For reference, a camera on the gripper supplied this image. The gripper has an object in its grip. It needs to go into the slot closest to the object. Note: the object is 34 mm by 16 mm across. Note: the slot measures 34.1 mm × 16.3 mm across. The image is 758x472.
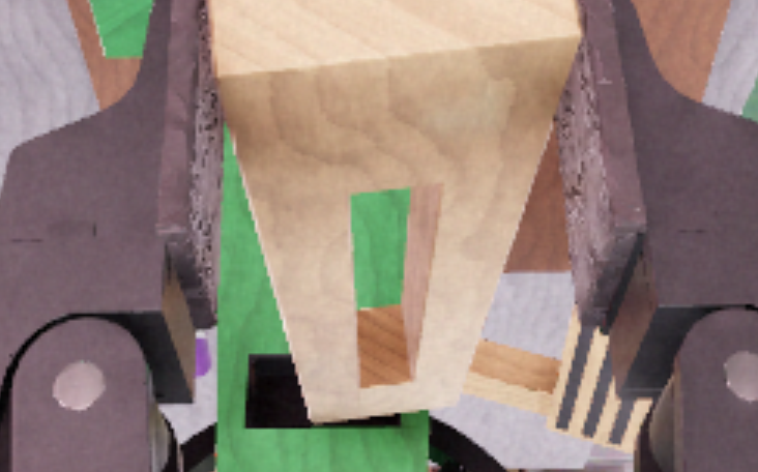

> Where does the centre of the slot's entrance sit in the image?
[322, 389]
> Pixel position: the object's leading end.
[380, 379]
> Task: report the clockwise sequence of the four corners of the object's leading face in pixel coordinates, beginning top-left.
[304, 353], [447, 335], [457, 406], [311, 424]
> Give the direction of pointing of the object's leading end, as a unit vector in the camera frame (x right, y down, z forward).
[0.02, 0.49, 0.87]
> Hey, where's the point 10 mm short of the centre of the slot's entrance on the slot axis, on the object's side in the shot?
[320, 371]
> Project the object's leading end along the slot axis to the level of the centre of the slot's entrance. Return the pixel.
[380, 383]
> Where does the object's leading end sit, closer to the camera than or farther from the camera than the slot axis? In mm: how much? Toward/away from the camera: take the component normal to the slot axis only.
0.4 mm farther
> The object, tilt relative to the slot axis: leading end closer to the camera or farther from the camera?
Farther
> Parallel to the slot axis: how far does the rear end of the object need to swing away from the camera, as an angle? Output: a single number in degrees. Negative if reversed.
14
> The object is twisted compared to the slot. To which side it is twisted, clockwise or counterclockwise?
Counterclockwise
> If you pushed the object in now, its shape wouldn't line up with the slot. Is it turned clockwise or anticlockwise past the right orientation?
It's turned anticlockwise past it.
